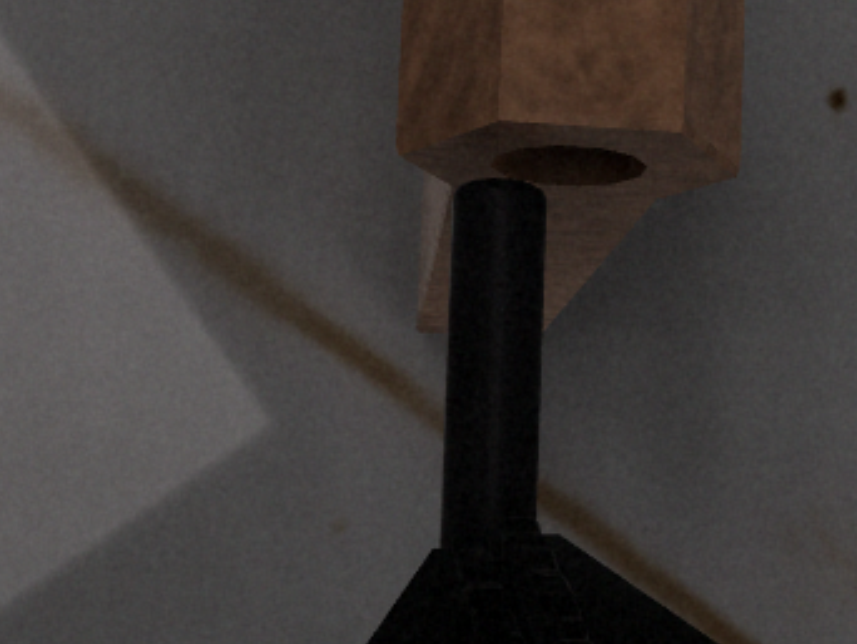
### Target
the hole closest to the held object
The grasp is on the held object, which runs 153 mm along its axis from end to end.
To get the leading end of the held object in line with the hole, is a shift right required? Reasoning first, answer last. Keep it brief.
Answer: Leading end at [499, 186], hole at [568, 166]
Gap along the axis ≈ 2.2 mm
Pushed straight in, it lands at [501, 151]
Its miss has a component of 67.9 px left
Scale that way ≈ 16.36 px/mm
Offset = 67.9 / 16.36 = 4.2 mm
Answer: yes
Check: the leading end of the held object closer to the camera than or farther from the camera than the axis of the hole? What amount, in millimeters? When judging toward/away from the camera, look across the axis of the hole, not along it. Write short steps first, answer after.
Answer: Leading end at [499, 186], hole at [568, 166]
Gap along the axis ≈ 2.2 mm
Pushed straight in, it lands at [501, 151]
Its miss has a component of 13.2 px closer to the camera
Scale that way ≈ 4.31 px/mm
Offset = 13.2 / 4.31 = 3.1 mm
Answer: closer, 3.1 mm
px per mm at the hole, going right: 16.2
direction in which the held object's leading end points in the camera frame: [0.04, -0.99, 0.10]
